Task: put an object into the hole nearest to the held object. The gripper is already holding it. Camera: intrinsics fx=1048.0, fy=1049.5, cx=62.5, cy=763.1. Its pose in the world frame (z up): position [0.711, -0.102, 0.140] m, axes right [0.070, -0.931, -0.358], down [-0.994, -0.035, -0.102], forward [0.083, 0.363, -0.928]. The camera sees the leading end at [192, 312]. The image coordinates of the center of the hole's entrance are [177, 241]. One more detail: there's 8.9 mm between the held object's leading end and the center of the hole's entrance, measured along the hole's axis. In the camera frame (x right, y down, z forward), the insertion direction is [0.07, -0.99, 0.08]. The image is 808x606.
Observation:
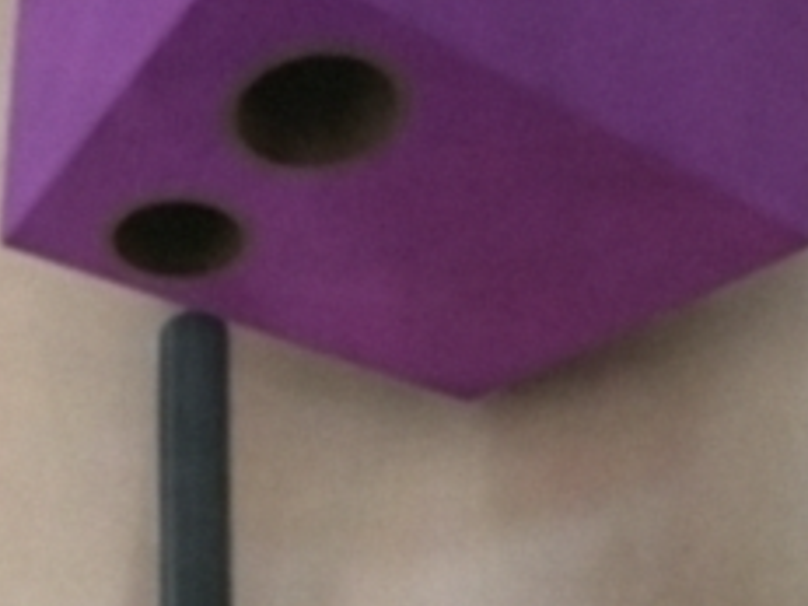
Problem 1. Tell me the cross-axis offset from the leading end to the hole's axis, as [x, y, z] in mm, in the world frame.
[0.0, 2.6, -2.3]
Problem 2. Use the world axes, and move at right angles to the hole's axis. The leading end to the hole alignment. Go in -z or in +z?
-z
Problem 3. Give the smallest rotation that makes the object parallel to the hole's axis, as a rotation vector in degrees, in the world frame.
[0, 10, -2]
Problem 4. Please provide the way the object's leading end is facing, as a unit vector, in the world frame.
[0.98, 0.03, 0.17]
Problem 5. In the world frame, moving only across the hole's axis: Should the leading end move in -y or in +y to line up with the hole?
+y
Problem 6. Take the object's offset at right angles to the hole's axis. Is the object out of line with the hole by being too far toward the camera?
Yes
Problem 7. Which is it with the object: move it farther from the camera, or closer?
Move it farther from the camera, 3.0 mm.
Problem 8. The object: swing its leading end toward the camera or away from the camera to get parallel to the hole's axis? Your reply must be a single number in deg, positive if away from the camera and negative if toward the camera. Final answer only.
9
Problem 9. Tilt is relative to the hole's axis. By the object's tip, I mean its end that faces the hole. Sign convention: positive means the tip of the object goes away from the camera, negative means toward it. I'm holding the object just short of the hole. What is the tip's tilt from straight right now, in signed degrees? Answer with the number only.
-9
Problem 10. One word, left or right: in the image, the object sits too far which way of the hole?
right
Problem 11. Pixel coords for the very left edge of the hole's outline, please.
[112, 240]
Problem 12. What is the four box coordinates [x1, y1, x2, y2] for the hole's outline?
[112, 201, 243, 277]
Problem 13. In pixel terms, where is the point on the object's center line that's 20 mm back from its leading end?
[194, 523]
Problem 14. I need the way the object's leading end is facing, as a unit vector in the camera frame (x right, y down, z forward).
[-0.02, -1.00, -0.07]
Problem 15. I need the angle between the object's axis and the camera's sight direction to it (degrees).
71°
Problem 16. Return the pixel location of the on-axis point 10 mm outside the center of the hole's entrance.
[171, 338]
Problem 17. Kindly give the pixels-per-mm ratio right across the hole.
10.1
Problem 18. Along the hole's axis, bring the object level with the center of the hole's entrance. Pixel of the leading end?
[198, 223]
